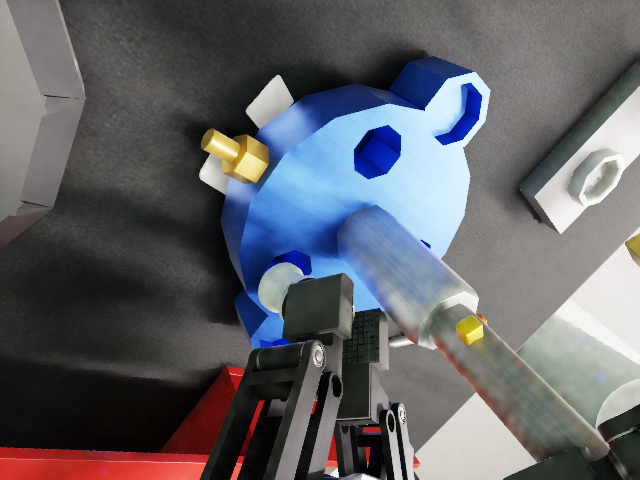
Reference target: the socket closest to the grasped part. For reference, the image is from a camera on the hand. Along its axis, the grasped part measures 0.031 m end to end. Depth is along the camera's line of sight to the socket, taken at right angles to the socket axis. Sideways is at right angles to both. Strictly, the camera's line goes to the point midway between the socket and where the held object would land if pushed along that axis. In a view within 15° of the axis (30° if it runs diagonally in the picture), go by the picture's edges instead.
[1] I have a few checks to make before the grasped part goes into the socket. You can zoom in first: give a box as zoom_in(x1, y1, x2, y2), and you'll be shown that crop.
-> zoom_in(190, 200, 350, 360)
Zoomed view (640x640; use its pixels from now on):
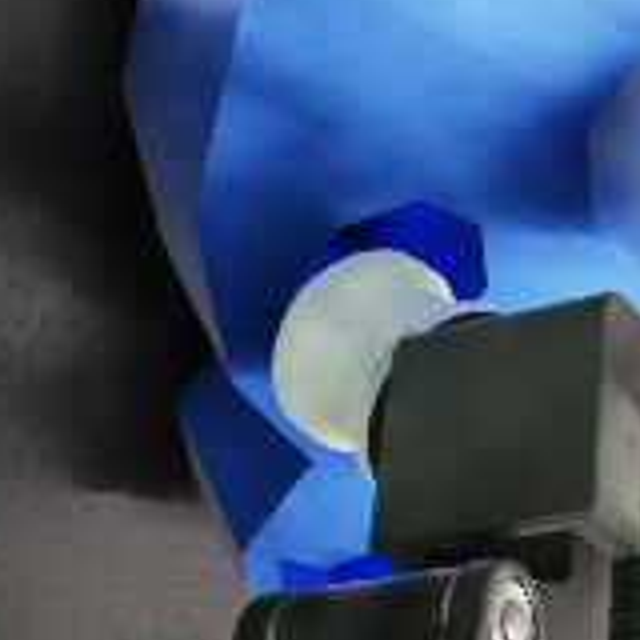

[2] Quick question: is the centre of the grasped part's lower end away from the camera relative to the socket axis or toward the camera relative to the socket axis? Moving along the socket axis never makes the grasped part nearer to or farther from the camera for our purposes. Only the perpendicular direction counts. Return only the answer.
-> Toward

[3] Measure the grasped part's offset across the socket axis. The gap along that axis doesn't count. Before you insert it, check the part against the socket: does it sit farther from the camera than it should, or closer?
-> Closer

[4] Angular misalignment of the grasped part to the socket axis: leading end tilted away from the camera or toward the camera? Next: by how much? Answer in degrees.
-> Away, 4°

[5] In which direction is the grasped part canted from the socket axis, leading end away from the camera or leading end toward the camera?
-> Away

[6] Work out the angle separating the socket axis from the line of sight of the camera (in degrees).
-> 44°

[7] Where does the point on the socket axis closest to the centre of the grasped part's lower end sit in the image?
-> [413, 321]

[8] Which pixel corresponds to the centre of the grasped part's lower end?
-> [350, 337]

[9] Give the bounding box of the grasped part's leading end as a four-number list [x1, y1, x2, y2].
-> [264, 243, 430, 428]

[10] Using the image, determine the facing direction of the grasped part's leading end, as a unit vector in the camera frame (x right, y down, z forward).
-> [-0.63, -0.32, 0.70]

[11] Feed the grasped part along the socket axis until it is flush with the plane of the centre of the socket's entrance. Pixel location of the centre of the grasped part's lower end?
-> [331, 305]

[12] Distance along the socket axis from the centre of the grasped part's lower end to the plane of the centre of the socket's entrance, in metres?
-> 0.0049 m

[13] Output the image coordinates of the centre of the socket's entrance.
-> [393, 289]

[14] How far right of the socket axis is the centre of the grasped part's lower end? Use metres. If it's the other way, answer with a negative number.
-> -0.0056

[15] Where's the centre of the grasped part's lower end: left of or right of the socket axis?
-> Left

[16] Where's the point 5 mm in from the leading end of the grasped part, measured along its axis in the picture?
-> [382, 359]

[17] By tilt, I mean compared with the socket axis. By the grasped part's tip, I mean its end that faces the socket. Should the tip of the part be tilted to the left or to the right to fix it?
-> The tip should be tilted to the right.
